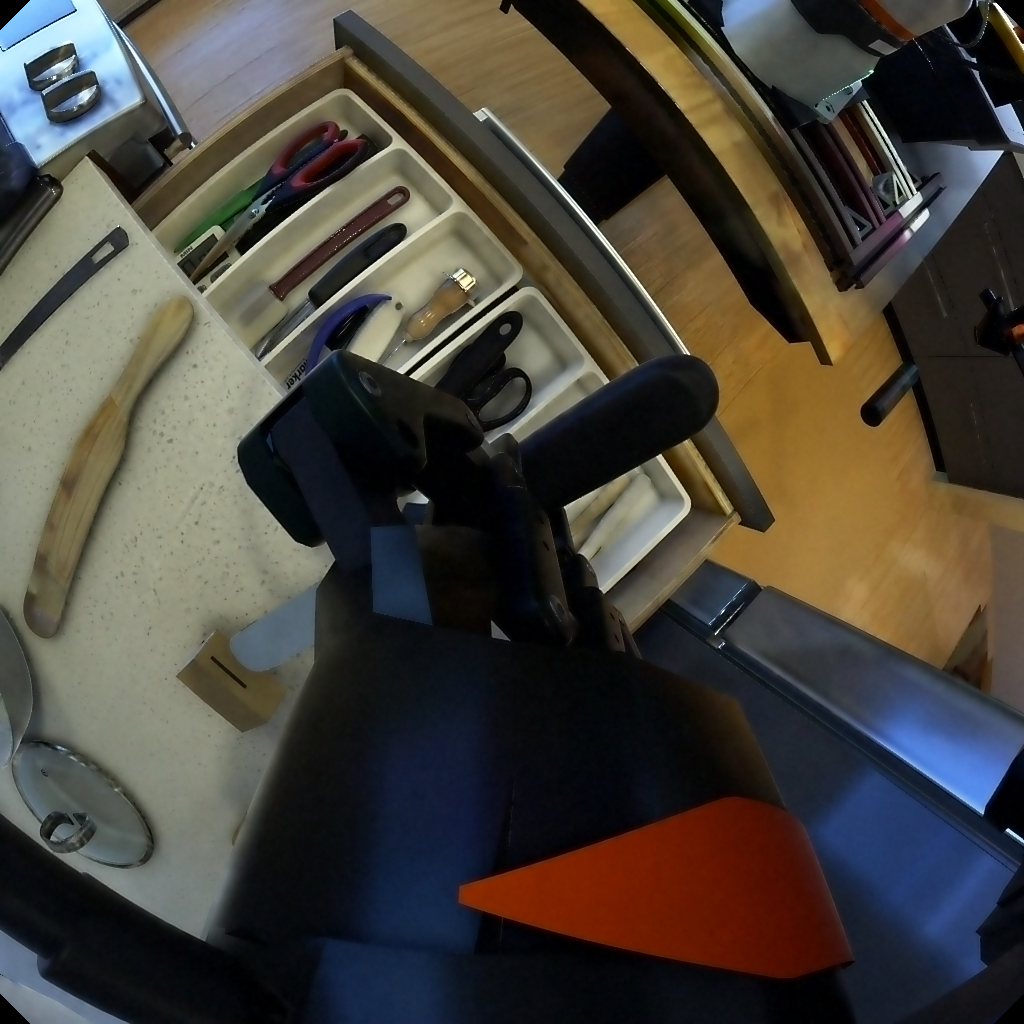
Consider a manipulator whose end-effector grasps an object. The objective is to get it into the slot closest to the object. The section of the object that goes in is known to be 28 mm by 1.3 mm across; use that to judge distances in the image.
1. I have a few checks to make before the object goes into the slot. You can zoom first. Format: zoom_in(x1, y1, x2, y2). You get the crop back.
zoom_in(190, 600, 330, 740)
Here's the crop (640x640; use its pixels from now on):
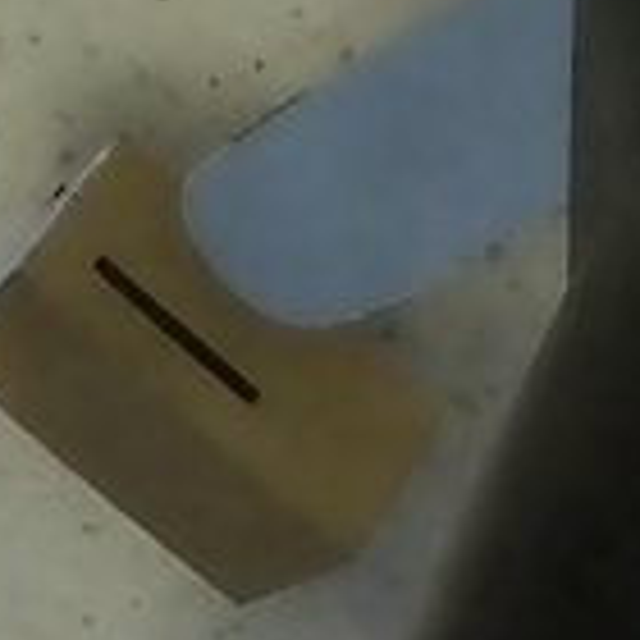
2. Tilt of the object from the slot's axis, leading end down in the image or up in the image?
Down
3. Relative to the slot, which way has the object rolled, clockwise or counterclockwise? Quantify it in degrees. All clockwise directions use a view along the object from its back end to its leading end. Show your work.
Across its leading end, its midline runs from [188, 243] to [254, 313]
Matched to the slot, that would run from [187, 245] to [256, 311]
So it's rolled about 4° clockwise
Answer: 4° clockwise
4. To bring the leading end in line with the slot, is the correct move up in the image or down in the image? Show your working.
Leading end at [221, 278], slot at [177, 331]
Gap along the axis ≈ 16.9 mm
Pushed straight in, it lands at [180, 310]
Its miss has a component of 20.9 px up in the image
Scale that way ≈ 6.69 px/mm
Offset = 20.9 / 6.69 = 3.1 mm
Answer: Down
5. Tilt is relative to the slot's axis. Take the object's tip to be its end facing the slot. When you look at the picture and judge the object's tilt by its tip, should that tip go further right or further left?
The tip should go further right.
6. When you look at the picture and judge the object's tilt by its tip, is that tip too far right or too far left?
The tip is too far left.
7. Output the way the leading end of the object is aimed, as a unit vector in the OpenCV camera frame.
[-0.81, 0.48, 0.34]
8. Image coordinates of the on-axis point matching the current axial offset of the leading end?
[219, 301]
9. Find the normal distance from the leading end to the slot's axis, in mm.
3.2
